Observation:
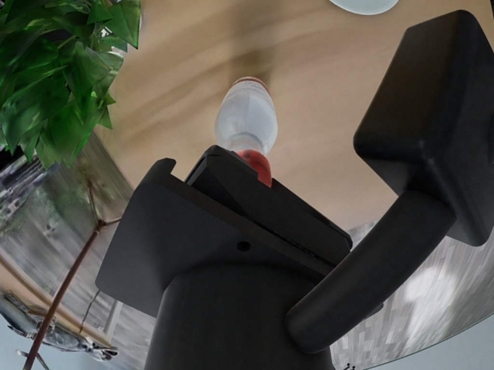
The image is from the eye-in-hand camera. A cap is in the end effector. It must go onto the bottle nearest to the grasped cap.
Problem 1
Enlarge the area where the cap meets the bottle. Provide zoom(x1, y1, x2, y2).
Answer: zoom(190, 120, 290, 220)
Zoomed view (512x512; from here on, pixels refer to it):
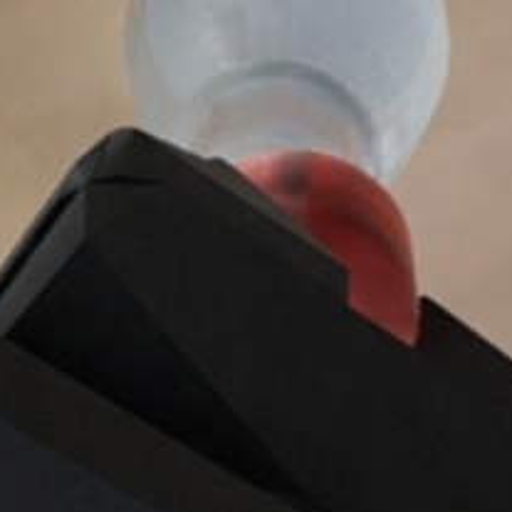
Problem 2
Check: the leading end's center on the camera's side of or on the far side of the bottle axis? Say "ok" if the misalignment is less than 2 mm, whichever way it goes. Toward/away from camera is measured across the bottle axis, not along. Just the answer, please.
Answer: far side
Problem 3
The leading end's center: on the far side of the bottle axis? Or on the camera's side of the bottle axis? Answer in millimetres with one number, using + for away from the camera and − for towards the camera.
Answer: 4
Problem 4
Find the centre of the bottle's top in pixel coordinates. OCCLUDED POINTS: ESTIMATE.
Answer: [270, 206]
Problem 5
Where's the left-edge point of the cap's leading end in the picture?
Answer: [173, 254]
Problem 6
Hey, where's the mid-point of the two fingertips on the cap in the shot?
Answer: [298, 267]
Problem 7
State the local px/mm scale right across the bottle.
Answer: 7.2
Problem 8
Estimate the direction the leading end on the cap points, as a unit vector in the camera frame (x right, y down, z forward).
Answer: [0.02, -0.54, 0.84]
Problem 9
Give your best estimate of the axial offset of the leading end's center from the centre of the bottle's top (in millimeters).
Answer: 9
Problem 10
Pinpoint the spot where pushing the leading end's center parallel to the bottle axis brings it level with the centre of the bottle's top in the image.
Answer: [295, 230]
